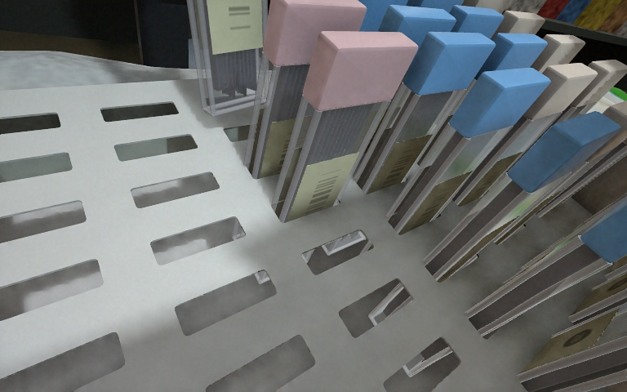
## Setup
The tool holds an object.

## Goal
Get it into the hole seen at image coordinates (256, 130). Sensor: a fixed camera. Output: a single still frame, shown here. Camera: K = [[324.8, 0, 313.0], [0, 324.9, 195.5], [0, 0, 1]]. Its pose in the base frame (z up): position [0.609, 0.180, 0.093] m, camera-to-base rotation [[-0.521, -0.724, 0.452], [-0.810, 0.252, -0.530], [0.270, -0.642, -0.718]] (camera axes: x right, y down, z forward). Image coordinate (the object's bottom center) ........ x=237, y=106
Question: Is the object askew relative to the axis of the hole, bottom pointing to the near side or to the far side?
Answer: Near side

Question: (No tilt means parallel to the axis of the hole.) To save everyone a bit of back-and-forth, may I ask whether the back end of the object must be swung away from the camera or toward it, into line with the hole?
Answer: Toward

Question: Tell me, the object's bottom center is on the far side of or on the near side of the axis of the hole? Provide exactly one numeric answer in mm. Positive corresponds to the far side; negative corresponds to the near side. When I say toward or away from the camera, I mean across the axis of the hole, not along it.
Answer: 1

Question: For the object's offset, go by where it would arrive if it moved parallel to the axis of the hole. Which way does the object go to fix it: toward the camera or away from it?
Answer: Toward the camera, 1 mm.

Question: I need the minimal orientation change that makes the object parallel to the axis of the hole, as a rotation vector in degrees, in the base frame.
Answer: [4, -16, 0]

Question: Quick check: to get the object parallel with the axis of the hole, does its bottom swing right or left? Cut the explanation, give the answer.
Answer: Left

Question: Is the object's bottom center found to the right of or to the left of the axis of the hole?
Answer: Left

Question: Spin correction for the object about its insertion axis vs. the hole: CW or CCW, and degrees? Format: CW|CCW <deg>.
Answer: CW 11.1

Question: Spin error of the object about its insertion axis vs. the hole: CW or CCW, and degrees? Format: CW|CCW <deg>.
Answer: CCW 11.1

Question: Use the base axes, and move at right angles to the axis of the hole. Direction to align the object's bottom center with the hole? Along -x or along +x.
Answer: -x

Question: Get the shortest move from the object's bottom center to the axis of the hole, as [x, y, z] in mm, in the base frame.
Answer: [-3.8, -4.7, 0.0]

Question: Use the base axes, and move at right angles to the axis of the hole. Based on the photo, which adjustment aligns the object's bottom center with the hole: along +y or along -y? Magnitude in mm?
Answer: -y, 5 mm

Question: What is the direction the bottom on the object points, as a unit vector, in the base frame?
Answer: [-0.28, -0.06, -0.96]

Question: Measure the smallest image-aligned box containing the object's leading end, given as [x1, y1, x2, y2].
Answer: [201, 96, 270, 118]

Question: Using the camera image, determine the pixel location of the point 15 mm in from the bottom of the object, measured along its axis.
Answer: x=232, y=45

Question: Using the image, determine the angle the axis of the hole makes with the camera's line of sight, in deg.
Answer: 52.0°

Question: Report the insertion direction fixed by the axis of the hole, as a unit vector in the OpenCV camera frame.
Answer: [-0.27, 0.64, 0.72]

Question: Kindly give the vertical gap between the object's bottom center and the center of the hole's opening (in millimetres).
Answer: 6 mm

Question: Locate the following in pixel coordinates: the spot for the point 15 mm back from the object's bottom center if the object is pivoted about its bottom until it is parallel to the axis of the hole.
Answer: x=244, y=52

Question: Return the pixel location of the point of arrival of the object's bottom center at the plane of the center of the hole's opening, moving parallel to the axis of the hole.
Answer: x=235, y=124
